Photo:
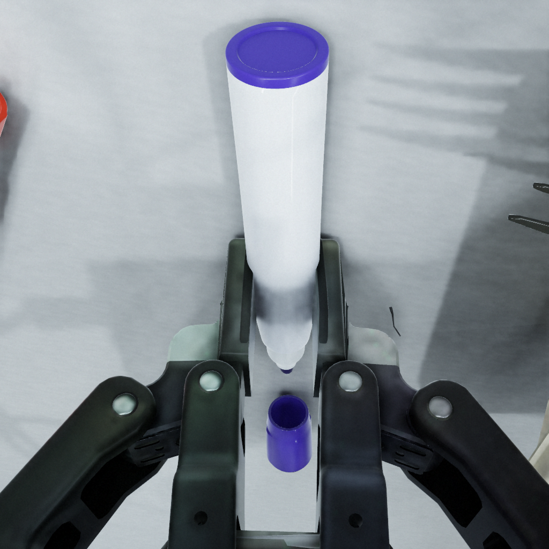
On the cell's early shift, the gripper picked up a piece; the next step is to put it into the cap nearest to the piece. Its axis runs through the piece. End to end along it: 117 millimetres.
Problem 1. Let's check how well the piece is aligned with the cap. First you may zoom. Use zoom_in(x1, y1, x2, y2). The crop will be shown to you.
zoom_in(190, 270, 380, 460)
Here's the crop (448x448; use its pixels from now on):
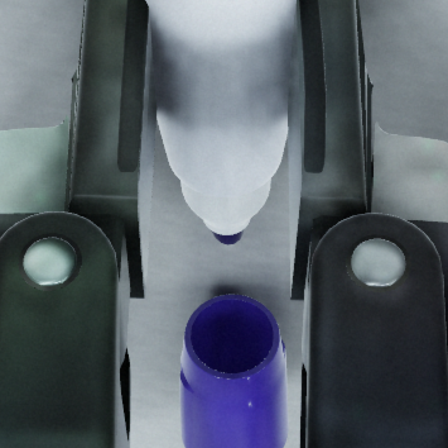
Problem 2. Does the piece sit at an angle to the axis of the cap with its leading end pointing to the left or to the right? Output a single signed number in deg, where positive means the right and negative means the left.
-0.1
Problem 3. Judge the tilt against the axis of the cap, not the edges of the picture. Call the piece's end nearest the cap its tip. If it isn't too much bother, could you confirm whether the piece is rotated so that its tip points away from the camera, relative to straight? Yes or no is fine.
Yes
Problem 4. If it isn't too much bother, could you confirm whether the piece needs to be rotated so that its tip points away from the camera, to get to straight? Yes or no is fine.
No
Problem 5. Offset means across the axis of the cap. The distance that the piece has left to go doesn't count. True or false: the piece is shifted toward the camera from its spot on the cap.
False
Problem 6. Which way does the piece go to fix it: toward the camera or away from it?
Toward the camera, 3.2 mm.
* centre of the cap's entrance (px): [232, 335]
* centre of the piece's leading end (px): [230, 236]
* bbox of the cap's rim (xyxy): [190, 299, 272, 372]
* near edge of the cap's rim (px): [233, 373]
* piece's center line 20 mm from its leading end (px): [228, 160]
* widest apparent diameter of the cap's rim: 83 px
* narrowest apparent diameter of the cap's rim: 73 px
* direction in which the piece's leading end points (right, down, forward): [0.03, 0.62, 0.79]
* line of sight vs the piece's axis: 29.1°
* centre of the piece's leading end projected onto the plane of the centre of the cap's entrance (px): [232, 316]
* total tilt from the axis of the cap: 4.3°
